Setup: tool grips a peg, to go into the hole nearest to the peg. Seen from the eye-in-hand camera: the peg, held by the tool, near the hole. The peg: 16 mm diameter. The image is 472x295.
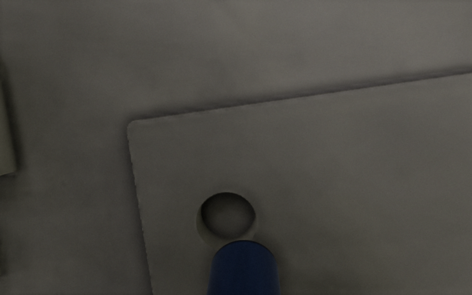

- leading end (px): x=244, y=269
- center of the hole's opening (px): x=226, y=222
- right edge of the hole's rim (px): x=256, y=224
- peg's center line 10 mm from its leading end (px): x=243, y=294
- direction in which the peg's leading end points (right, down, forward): [0.03, -0.28, 0.96]
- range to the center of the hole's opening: 12.8 cm
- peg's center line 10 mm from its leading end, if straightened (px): x=244, y=285
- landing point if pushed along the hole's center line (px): x=244, y=244
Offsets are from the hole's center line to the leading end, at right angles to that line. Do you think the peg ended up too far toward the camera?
No
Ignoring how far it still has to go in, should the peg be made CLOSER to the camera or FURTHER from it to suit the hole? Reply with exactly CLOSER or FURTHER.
CLOSER
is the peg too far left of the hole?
no
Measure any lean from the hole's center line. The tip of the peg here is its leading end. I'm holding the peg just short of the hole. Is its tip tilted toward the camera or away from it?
Toward the camera.
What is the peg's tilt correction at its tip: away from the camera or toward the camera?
The tip needs 11° away from the camera.
